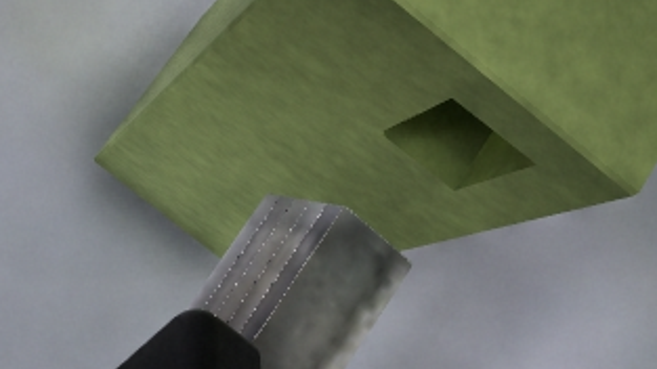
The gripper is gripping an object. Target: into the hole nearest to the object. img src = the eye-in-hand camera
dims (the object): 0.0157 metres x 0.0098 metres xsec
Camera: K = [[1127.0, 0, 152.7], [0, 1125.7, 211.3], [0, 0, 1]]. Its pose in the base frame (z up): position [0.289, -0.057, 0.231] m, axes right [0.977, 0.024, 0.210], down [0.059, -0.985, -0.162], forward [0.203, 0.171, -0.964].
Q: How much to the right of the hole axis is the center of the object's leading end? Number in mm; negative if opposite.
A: -5.4

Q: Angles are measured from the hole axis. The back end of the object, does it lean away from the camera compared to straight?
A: Yes

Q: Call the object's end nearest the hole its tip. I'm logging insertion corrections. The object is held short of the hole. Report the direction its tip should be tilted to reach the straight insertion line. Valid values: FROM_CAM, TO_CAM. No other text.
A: FROM_CAM

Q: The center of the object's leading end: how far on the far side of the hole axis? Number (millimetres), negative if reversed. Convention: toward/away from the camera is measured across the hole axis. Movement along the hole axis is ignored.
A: -0.4

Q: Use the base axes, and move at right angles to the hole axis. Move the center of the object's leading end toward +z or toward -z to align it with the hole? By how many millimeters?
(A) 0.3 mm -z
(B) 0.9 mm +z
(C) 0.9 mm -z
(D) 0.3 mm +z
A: B

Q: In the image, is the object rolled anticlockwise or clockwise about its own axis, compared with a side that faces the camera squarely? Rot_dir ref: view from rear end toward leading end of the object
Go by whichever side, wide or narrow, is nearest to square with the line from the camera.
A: clockwise

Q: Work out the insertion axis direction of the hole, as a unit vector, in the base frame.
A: [0.56, 0.83, 0.00]

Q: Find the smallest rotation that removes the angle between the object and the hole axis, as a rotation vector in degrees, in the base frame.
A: [-4, 3, -1]

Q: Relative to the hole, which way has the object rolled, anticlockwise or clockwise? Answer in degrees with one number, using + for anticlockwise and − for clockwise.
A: -15

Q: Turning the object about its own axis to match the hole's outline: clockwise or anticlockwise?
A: anticlockwise
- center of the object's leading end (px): (338, 224)
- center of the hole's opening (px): (453, 147)
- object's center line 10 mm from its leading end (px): (284, 305)
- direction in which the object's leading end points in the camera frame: [0.57, -0.80, 0.17]
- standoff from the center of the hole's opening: 14.2 mm
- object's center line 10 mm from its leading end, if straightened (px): (285, 303)
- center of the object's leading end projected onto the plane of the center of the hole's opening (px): (409, 118)
